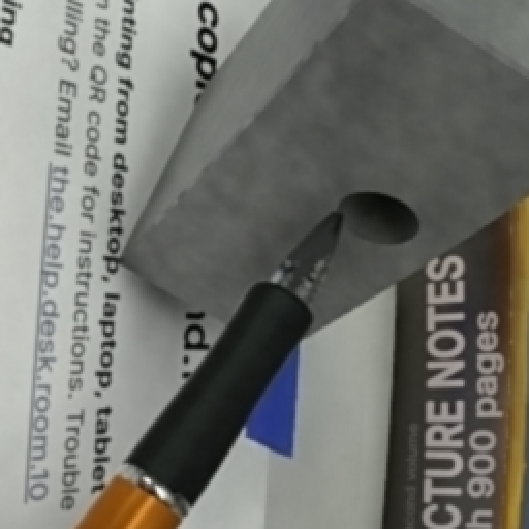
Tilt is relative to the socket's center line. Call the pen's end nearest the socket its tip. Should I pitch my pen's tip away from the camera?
Yes.
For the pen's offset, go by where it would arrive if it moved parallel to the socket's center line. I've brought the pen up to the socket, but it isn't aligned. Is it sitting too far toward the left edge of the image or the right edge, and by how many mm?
The left edge, 6.5 mm
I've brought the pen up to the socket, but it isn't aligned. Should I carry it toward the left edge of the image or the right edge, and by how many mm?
The right edge, 6.5 mm
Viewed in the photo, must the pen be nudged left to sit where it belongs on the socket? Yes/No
No
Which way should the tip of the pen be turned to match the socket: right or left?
Left
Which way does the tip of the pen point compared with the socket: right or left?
Right
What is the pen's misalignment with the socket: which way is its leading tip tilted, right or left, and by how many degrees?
Right, 12 degrees
